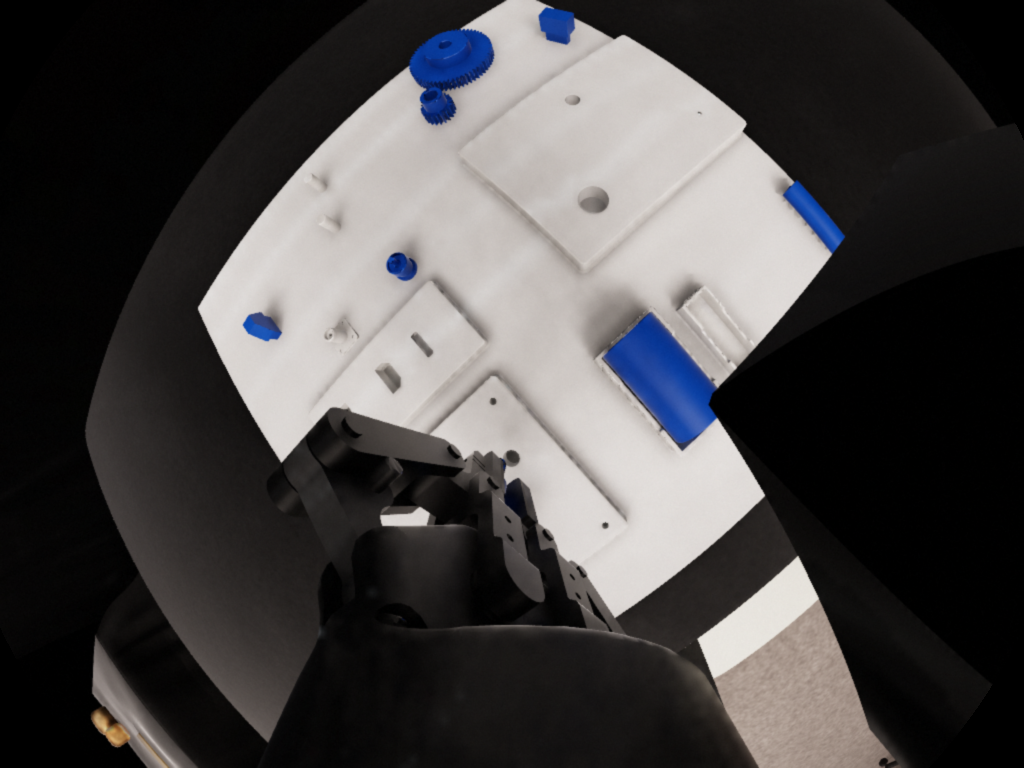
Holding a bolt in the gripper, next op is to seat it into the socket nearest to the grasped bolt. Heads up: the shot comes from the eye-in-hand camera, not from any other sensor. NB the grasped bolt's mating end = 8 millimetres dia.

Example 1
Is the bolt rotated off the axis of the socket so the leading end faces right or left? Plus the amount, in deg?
Can't tell exactly from this view: probably between 56° left and 3° right. A closer look or another angle would help.

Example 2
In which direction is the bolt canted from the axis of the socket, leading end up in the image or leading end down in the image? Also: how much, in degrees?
Hard to tell from this view: probably between 25° up and 34° down. I'd look again from closer, or from another side.

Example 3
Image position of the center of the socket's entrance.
(511,458)

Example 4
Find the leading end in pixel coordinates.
(498,464)

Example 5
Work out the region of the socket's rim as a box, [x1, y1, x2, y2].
[503, 450, 519, 466]

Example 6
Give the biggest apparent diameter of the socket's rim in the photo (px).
17 px

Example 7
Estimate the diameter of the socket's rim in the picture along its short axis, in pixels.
16 px

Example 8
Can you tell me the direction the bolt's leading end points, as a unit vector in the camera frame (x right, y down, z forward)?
[0.08, -0.26, 0.96]

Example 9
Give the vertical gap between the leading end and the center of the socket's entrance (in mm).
14 mm

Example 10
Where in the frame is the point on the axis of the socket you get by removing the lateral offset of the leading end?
(506,464)

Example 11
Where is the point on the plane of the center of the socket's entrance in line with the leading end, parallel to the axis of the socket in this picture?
(503,458)
